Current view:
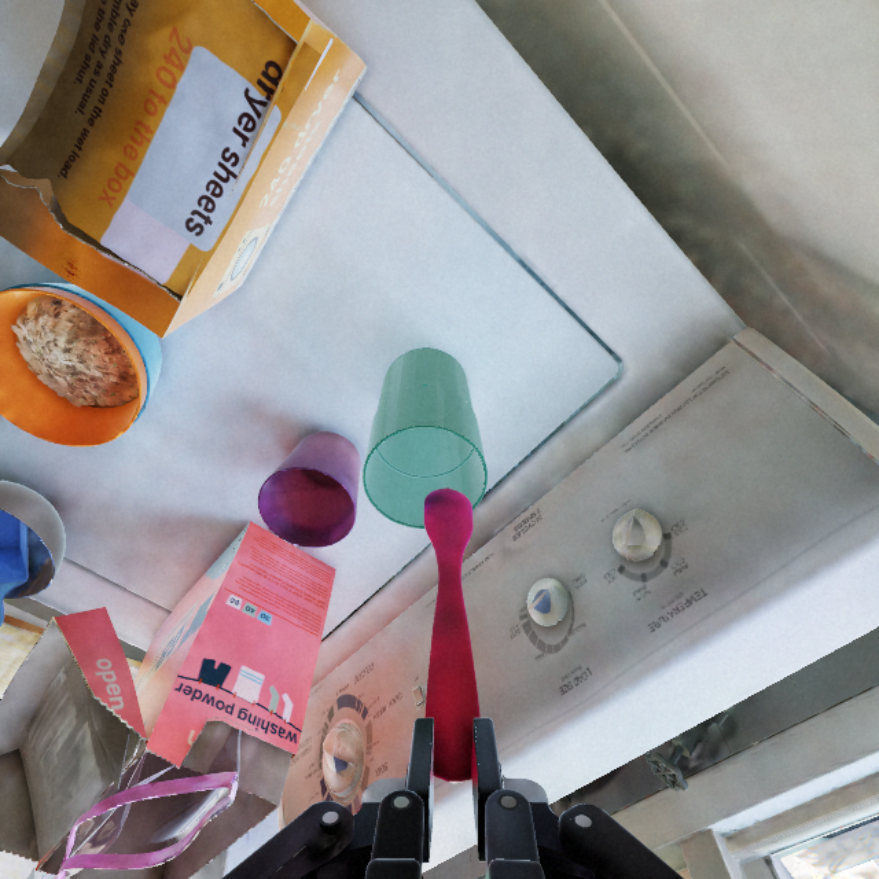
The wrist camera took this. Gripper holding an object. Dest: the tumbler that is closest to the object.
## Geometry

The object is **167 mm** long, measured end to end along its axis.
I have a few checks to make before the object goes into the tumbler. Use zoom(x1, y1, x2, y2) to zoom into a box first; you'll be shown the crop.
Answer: zoom(280, 370, 560, 650)
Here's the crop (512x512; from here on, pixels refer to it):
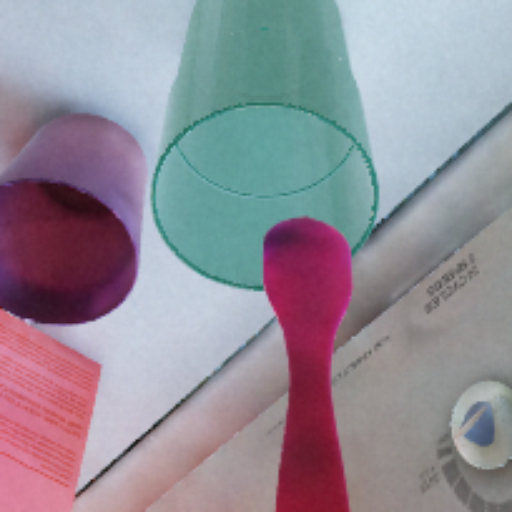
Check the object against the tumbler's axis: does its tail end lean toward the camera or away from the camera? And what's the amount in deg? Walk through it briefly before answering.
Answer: If it were straight, the object would be seen about 36° from end-on
It's seen about 34° from end-on
Its tail end leans 36 - 34 = 2° toward the camera, so its leading end points away from the camera
Answer: Toward, 2 degrees
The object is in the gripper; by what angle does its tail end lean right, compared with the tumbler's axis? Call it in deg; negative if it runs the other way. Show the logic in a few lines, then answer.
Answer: Leading end at (306, 219)
50 mm back along its center line: (309, 318)
If it were straight, that would be at (311, 323)
The difference has a component of 2.5 px left
At about 3.52 px/mm, that's 2.5 / 3.52 = 0.7 mm
Its tail end leans asin(0.7 / 50) = 1° that way, so its leading end points right
Answer: -1
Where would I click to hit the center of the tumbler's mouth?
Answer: (264, 202)
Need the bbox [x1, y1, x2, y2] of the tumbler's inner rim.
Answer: [156, 108, 373, 286]
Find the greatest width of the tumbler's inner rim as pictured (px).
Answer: 217 px
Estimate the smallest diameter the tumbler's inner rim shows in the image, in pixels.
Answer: 177 px
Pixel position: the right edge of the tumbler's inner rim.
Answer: (373, 199)
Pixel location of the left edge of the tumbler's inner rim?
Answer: (156, 205)
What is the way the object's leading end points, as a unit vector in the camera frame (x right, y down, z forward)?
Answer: [0.00, -0.48, 0.88]
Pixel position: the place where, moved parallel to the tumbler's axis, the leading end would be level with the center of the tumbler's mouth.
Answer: (305, 201)
